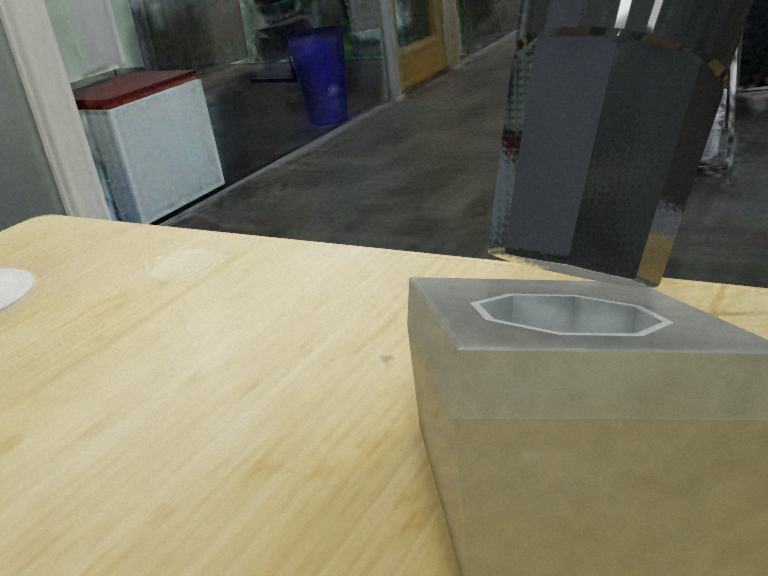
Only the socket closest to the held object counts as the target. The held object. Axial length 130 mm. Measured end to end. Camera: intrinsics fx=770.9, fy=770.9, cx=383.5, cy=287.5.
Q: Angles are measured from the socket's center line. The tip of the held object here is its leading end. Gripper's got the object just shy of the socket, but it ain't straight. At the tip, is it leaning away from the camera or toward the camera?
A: Toward
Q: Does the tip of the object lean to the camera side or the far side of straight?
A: It leans to the camera side, by 12°.
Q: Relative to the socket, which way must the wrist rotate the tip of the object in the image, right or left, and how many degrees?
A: Right, 8 degrees
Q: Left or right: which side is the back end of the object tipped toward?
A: Right
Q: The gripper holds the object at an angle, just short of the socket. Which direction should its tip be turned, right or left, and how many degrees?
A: Right, 8 degrees
